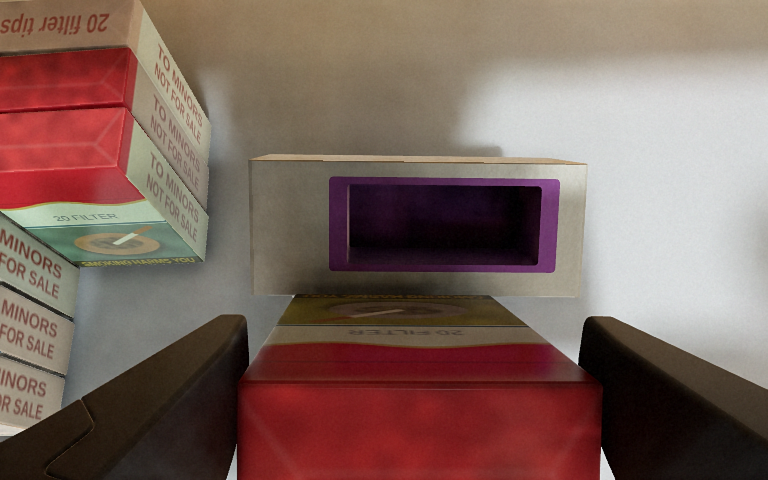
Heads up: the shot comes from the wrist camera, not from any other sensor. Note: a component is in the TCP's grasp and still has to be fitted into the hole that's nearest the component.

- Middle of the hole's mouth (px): (443, 225)
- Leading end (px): (393, 333)
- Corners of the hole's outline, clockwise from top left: (347, 184), (542, 186), (538, 265), (346, 264)
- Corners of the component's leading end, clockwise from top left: (294, 293), (491, 294), (489, 373), (294, 372)
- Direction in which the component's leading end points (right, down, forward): [-0.03, -0.07, 1.00]
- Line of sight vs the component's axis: 12°
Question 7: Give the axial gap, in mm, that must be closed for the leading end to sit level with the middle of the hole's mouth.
Hard to tell when looking along the axis: roughly 1 to 21 mm. A side view would settle it.
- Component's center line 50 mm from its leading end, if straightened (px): (403, 406)
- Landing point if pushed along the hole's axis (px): (391, 322)
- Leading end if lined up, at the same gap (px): (448, 230)
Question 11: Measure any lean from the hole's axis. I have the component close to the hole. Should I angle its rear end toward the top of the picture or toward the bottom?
Bottom
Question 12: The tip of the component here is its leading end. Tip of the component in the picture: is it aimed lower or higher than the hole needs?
lower
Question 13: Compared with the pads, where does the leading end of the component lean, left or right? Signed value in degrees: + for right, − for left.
0
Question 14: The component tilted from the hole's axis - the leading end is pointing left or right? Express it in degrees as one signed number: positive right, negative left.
0
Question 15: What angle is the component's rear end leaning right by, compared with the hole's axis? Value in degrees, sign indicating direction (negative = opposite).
0
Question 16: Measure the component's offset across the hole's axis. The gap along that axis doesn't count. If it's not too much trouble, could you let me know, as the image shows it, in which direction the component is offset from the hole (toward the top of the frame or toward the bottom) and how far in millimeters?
Toward the bottom of the frame, 29.3 mm
